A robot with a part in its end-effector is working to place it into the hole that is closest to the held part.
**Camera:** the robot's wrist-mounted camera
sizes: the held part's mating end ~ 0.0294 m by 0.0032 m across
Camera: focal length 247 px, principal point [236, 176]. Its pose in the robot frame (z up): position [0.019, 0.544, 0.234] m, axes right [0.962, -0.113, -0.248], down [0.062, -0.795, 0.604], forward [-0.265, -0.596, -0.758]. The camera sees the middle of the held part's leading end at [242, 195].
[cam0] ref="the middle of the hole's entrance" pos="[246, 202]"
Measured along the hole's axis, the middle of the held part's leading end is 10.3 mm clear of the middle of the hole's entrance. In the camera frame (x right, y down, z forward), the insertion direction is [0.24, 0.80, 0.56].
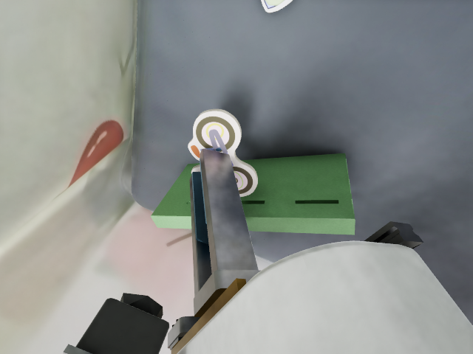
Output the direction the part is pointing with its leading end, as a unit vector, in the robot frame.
[0.15, -0.99, -0.02]
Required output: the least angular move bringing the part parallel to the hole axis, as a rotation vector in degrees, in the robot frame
[-1, 0, -1]
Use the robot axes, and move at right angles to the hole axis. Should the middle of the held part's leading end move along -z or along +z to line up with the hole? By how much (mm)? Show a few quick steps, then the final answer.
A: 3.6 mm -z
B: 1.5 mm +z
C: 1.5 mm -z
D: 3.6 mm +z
Move right ≈ 1.6 mm, along [0.91, 0.12, -0.41]
Move to the far side ≈ 3.2 mm, along [-0.40, -0.05, -0.91]
z: 1.6 × -0.41 + 3.2 × -0.91 = -3.6 mm
Final answer: A
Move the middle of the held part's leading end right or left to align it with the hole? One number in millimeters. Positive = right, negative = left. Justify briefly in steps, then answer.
Leading end at [242, 195], hole at [246, 202]
Gap along the axis ≈ 10.3 mm
Pushed straight in, it lands at [245, 205]
Its miss has a component of 2.0 px left
Scale that way ≈ 1.26 px/mm
Offset = 2.0 / 1.26 = 1.6 mm
Final answer: 1.6
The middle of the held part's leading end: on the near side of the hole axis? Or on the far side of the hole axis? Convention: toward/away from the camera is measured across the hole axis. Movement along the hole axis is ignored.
Near side
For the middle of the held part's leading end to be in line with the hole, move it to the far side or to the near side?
Far side
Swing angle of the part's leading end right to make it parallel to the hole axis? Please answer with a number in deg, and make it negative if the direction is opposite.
-1
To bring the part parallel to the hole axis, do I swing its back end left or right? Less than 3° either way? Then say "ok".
ok
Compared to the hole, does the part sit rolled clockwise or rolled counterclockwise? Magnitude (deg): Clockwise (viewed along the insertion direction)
6° counterclockwise
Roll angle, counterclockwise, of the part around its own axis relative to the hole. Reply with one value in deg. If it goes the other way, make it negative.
6
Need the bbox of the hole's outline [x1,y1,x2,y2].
[228, 200, 265, 204]
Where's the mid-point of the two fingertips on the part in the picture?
[208, 168]
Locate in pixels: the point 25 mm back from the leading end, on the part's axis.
[233, 169]
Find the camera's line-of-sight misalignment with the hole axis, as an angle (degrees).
50
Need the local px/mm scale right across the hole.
1.3
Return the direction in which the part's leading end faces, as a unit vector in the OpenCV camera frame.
[0.26, 0.79, 0.56]
